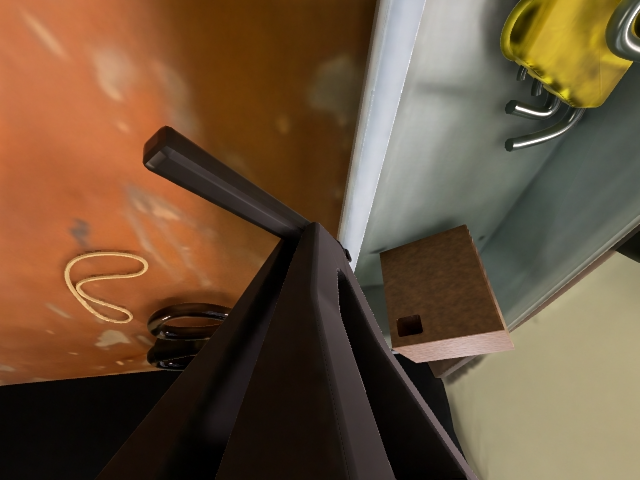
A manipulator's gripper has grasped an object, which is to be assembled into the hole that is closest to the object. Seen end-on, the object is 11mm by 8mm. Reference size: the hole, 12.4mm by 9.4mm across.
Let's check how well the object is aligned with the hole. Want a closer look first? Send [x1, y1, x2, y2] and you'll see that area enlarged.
[270, 150, 490, 370]
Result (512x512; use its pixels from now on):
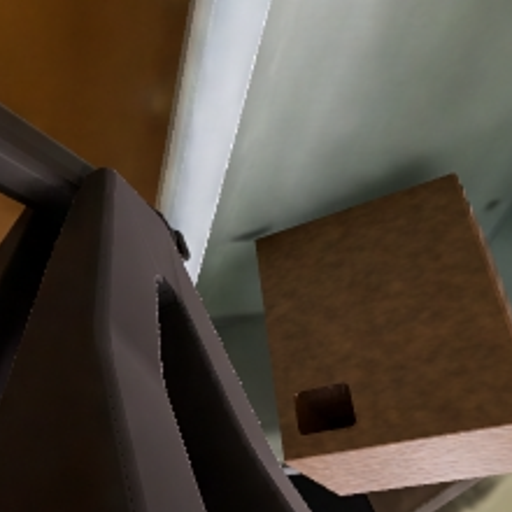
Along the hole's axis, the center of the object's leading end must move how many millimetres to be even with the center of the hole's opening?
66 mm
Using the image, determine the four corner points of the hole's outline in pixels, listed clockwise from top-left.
(292, 393), (348, 381), (357, 425), (299, 436)
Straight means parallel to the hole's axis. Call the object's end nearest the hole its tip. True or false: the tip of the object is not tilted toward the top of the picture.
False
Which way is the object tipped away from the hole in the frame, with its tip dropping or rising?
rising
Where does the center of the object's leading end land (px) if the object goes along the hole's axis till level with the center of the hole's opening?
(317, 388)
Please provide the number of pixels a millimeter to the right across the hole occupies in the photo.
4.6
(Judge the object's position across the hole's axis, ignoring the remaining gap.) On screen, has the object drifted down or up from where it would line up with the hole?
Up
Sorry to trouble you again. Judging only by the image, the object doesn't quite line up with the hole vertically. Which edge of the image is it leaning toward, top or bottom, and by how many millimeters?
Top, 5 mm
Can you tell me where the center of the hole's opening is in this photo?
(323, 408)
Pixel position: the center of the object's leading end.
(155, 254)
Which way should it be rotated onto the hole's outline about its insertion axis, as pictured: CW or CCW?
CW
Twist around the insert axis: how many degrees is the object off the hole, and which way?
12°, counterclockwise
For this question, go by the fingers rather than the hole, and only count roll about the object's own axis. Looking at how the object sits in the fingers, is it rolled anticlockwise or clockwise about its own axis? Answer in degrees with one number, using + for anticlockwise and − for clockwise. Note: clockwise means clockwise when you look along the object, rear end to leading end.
7
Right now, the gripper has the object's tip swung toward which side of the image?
Left
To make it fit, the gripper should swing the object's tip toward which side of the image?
Right
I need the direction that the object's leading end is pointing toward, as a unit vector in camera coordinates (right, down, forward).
[0.51, 0.31, 0.80]
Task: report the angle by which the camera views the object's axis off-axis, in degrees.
32
